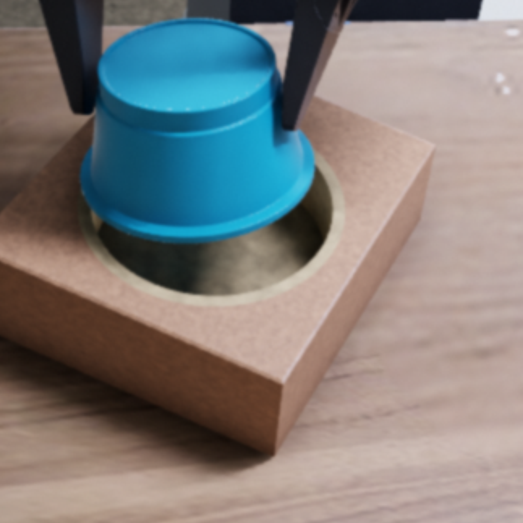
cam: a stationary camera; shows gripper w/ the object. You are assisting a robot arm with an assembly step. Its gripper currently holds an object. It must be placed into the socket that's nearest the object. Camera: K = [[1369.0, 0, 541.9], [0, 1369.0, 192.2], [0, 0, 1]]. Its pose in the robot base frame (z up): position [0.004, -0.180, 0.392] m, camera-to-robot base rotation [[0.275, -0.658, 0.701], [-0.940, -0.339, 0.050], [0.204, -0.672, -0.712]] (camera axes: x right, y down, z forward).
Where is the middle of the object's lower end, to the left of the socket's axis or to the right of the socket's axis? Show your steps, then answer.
Lower end at [199, 170], socket at [214, 203]
Gap along the axis ≈ 8.0 mm
Pushed straight in, it lands at [199, 186]
Its miss has a component of 16.3 px to the left
Scale that way ≈ 3.07 px/mm
Offset = 16.3 / 3.07 = 5.3 mm
=> left
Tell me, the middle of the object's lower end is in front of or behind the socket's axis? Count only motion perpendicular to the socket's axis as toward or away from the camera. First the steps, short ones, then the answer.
Lower end at [199, 170], socket at [214, 203]
Gap along the axis ≈ 8.0 mm
Pushed straight in, it lands at [199, 186]
Its miss has a component of 15.7 px away from the viewer
Scale that way ≈ 2.21 px/mm
Offset = 15.7 / 2.21 = 7.1 mm
=> behind
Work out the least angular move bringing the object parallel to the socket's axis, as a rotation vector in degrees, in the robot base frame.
[10, -6, 0]
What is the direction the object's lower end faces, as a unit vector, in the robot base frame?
[-0.11, -0.17, -0.98]
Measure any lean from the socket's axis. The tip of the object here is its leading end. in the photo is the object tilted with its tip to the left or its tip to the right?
right
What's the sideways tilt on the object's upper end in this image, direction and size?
Left, 7°
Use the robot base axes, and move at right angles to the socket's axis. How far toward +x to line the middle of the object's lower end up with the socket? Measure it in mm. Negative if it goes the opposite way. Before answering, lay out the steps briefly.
Move to the right ≈ 5.3 mm, along [0.41, -0.91, 0.00]
Move away from the viewer ≈ -7.1 mm, along [0.91, 0.41, 0.00]
x: 5.3 × 0.41 + -7.1 × 0.91 = -4.3 mm
=> -4.3
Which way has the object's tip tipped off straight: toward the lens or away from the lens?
Toward the lens, by 10°.
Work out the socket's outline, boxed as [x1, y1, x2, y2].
[90, 120, 332, 295]
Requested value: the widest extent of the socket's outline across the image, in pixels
241
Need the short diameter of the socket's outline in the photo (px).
175
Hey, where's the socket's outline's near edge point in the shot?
[211, 296]
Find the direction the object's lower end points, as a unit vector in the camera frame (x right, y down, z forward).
[-0.07, 0.79, 0.61]
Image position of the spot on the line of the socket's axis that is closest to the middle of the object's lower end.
[215, 187]
